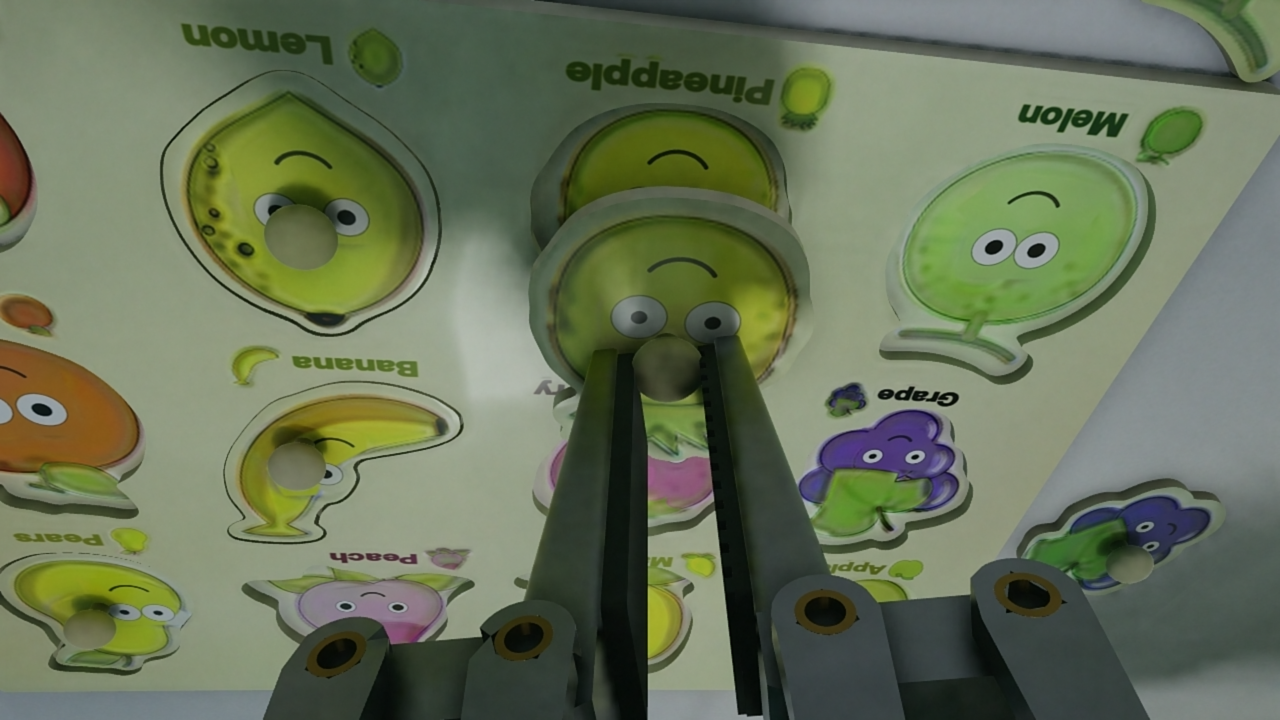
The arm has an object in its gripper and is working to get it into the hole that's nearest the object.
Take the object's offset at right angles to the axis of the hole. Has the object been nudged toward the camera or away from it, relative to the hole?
Away from it
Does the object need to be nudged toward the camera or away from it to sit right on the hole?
Toward it
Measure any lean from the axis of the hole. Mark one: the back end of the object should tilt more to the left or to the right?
right
